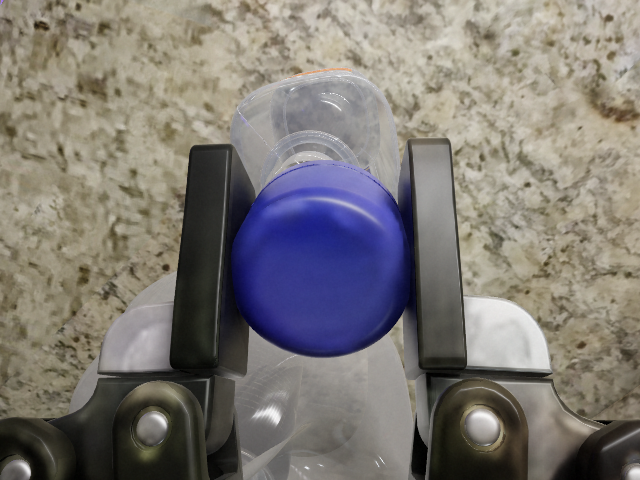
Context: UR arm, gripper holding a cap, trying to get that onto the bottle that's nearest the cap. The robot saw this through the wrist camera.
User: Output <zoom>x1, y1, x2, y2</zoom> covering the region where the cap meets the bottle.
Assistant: <zoom>180, 80, 480, 380</zoom>
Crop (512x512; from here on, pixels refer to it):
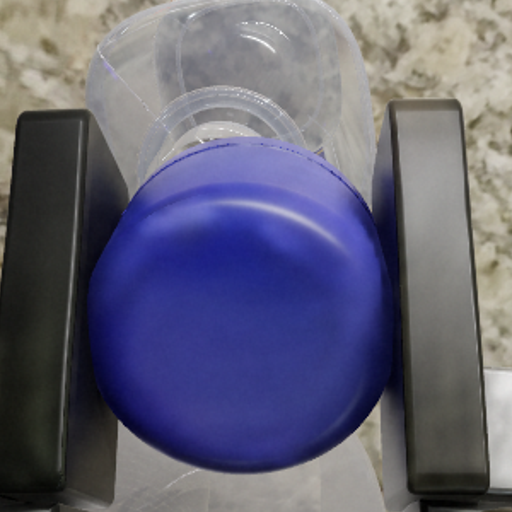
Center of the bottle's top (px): (215, 201)
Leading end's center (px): (247, 267)
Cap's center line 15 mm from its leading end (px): (241, 319)
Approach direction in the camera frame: [0.04, -0.34, 0.94]
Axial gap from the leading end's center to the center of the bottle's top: 45.0 mm
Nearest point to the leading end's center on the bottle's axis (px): (189, 301)
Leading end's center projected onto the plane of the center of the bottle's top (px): (257, 177)
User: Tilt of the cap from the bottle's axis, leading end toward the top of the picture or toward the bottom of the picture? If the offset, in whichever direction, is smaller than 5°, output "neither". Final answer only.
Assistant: neither
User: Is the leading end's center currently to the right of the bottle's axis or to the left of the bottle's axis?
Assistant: Right
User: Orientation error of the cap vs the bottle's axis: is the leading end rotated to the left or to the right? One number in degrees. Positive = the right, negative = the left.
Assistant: 1
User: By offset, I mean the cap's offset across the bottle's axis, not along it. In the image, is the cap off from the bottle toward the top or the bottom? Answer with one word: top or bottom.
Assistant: top
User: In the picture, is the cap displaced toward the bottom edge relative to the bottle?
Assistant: No
